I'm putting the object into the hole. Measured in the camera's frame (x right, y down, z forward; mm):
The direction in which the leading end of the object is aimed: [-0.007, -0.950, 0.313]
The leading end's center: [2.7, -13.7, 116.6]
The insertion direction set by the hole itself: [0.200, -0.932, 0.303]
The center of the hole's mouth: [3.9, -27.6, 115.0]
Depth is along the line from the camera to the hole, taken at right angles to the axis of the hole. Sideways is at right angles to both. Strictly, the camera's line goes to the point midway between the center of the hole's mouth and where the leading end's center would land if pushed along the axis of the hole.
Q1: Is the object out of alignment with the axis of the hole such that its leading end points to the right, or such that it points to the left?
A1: left
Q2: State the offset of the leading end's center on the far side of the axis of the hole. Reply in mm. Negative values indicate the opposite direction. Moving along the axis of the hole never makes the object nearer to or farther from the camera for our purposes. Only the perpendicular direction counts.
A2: 5.7
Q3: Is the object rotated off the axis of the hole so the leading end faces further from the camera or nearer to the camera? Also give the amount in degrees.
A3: further, 1°
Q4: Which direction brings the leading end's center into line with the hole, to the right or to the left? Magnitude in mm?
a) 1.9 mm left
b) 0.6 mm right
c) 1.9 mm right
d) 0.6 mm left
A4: a
